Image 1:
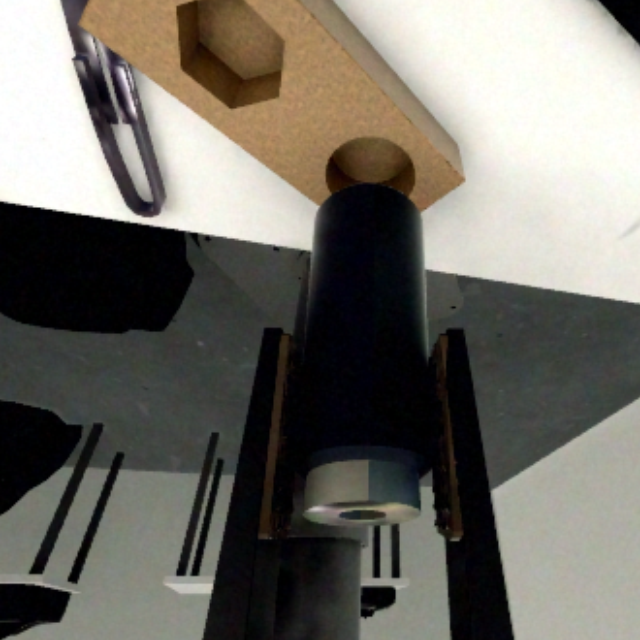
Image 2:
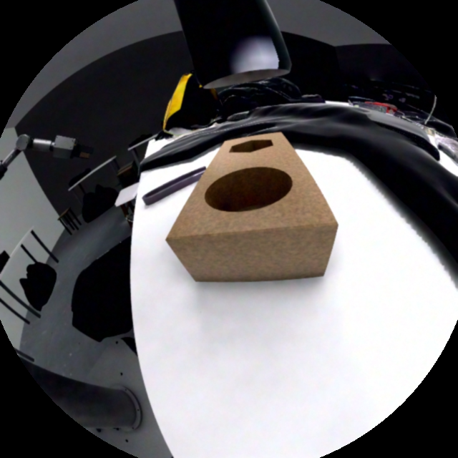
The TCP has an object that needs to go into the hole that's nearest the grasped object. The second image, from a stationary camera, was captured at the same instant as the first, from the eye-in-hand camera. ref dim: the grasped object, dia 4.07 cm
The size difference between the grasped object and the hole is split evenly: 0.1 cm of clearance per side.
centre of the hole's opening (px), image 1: (370, 178)
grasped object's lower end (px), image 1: (369, 224)
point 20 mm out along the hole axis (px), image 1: (370, 205)
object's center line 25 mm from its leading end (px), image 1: (368, 273)
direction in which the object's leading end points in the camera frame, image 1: [-0.02, -0.80, 0.60]
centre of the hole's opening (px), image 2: (247, 184)
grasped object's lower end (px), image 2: (246, 78)
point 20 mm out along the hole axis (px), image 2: (238, 144)
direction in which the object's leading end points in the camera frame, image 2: [0.25, 0.72, 0.65]
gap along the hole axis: 49.0 mm
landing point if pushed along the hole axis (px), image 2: (266, 173)
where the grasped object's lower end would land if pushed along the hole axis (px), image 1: (370, 152)
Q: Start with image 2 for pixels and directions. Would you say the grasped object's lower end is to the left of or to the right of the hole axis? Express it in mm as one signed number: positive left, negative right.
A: -10.5
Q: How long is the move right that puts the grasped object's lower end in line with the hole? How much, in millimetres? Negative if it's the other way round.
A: -10.5
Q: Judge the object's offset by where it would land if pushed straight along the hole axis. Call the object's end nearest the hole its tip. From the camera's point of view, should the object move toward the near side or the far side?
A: Toward the near side.
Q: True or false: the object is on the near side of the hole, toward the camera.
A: False
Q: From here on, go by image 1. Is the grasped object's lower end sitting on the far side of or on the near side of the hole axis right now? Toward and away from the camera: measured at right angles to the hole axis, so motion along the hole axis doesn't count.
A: near side
